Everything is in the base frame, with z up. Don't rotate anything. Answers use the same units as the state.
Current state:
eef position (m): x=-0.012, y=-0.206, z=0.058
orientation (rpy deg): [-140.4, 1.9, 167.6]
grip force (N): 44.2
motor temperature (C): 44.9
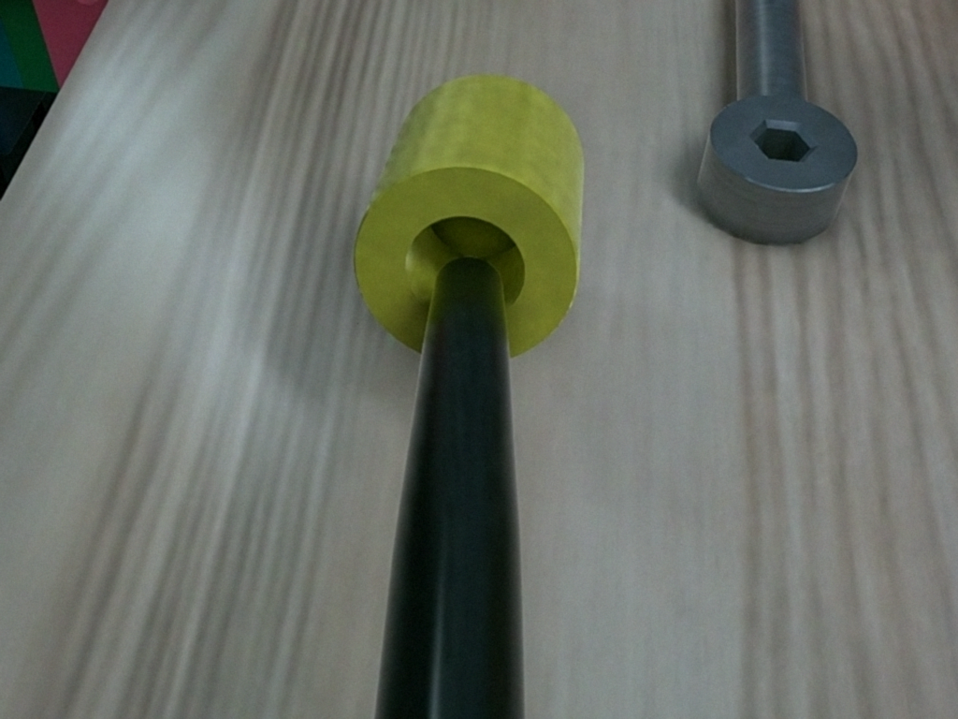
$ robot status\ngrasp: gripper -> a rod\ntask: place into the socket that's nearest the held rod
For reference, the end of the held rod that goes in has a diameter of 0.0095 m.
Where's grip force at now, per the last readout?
44.2 N
